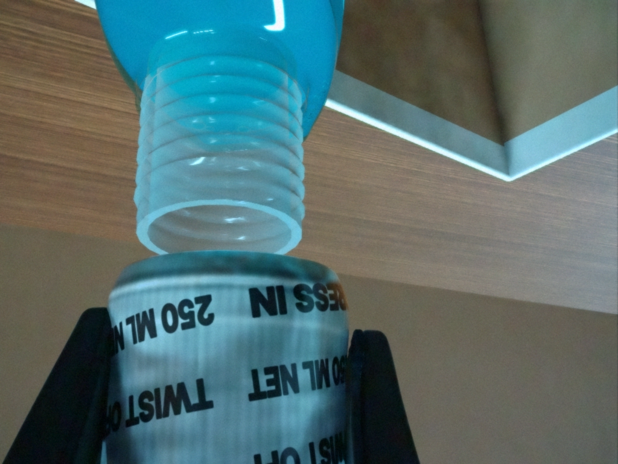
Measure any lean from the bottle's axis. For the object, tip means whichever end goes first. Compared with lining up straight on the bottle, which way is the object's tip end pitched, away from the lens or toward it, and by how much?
Toward the lens, 8°
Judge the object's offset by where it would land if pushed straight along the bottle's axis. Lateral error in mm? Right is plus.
1.6 mm
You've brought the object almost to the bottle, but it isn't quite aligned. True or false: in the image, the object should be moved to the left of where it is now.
True
